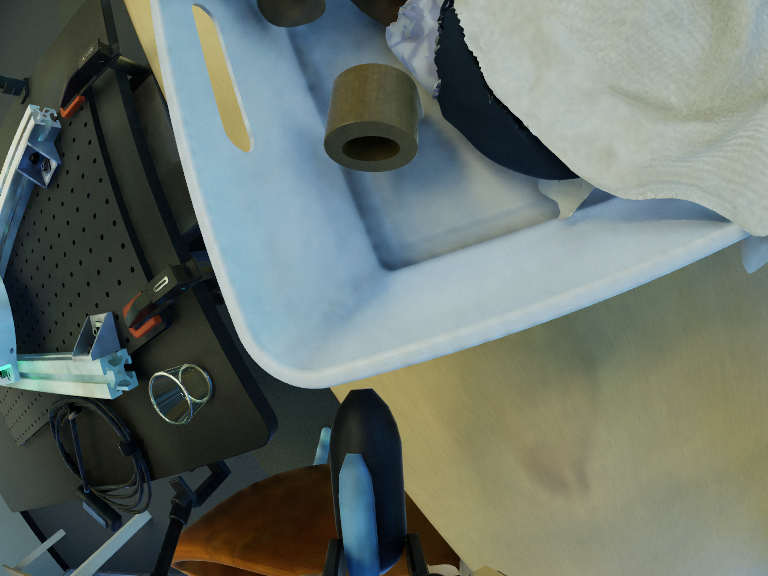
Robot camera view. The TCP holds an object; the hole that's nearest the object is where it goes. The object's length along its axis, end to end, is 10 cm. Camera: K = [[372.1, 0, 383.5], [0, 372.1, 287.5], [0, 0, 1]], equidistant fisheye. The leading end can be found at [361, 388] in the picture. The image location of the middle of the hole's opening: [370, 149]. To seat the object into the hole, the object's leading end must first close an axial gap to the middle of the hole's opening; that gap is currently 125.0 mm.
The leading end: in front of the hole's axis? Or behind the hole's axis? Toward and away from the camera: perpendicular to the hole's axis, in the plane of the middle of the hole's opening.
In front
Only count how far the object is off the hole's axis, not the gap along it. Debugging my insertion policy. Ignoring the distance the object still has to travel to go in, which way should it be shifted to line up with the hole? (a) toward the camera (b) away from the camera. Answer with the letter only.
b
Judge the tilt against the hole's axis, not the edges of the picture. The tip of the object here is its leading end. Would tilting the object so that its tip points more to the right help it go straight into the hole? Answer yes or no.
yes
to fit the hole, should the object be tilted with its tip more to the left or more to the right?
right
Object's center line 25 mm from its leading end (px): [365, 442]
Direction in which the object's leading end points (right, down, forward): [-0.06, -0.98, 0.21]
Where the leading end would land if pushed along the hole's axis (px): [374, 146]
